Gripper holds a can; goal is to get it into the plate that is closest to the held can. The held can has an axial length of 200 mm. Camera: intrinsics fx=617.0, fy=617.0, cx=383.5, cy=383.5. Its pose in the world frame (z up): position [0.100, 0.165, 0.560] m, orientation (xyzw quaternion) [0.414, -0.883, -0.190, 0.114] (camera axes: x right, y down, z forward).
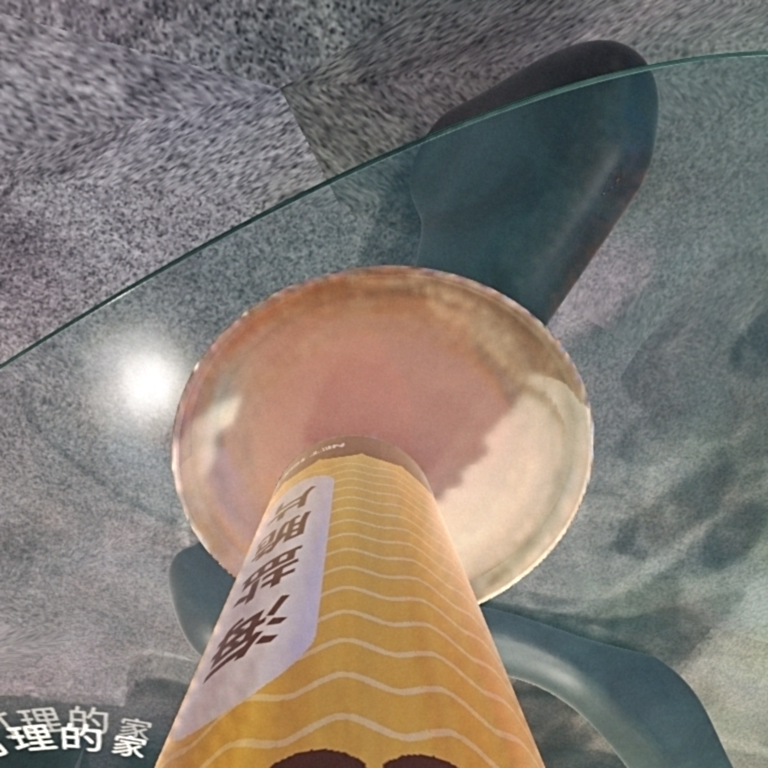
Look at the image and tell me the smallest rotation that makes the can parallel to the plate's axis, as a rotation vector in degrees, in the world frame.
[-12, -14, 0]
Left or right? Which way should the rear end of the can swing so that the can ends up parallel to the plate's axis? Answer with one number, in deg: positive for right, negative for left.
-1
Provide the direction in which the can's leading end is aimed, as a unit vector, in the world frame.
[-0.24, 0.20, -0.95]
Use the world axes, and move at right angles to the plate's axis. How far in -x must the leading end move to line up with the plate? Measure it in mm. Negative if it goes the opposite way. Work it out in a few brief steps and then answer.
Move right ≈ 14.9 mm, along [-0.61, -0.79, 0.00]
Move away from the camera ≈ 4.5 mm, along [-0.79, 0.61, 0.00]
x: 14.9 × -0.61 + 4.5 × -0.79 = -12.6 mm
=> 12.6
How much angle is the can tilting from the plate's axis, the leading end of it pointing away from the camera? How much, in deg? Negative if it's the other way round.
18
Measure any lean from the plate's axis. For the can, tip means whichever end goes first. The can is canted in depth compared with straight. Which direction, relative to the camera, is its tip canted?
Away from the camera
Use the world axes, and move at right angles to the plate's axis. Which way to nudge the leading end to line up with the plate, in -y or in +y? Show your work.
Move right ≈ 14.9 mm, along [-0.61, -0.79, 0.00]
Move away from the camera ≈ 4.5 mm, along [-0.79, 0.61, 0.00]
y: 14.9 × -0.79 + 4.5 × 0.61 = -9.0 mm
=> -y
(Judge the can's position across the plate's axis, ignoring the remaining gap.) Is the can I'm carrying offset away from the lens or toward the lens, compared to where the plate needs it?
It's offset toward the lens.
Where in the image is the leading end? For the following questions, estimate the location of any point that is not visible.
(353, 515)
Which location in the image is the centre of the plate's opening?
(385, 472)
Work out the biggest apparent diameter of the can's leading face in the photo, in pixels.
164 px
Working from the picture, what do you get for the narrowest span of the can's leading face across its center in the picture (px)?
158 px
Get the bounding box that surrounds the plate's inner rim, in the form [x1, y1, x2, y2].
[178, 273, 587, 622]
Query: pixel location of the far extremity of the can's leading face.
(357, 593)
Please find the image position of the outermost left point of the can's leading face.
(270, 519)
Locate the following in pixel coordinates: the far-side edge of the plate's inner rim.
(389, 622)
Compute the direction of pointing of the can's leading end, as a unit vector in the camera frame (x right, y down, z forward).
[-0.05, -0.13, 0.99]
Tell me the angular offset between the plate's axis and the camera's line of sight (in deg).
34°
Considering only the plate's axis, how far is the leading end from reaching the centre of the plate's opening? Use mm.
36.8 mm
